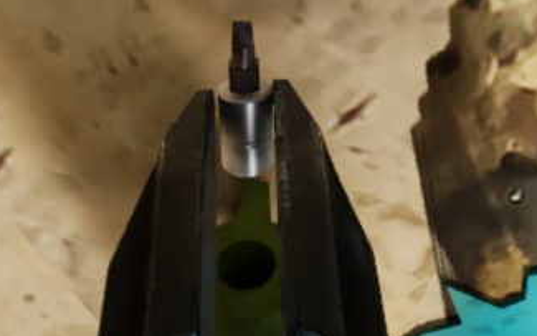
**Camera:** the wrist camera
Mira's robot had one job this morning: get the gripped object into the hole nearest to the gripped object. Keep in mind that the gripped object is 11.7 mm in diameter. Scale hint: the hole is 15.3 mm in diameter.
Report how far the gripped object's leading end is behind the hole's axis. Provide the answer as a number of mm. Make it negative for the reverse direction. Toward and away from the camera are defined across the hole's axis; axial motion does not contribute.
-3.1

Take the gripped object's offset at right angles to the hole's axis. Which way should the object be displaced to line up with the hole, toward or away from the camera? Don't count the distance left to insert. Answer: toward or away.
away

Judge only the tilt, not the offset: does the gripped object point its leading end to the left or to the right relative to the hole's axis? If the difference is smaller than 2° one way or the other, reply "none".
none

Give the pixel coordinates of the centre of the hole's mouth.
[246, 263]

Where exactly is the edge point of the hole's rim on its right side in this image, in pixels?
[276, 260]

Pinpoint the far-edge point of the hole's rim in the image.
[245, 240]

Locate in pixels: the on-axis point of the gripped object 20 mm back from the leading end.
[244, 85]

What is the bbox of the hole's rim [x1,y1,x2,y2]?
[216, 240, 276, 289]

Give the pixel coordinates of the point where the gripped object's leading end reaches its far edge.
[247, 146]

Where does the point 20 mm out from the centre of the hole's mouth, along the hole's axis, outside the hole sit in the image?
[242, 201]

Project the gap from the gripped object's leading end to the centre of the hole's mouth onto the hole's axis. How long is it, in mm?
33.9 mm

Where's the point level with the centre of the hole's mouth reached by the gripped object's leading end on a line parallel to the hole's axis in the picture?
[253, 273]
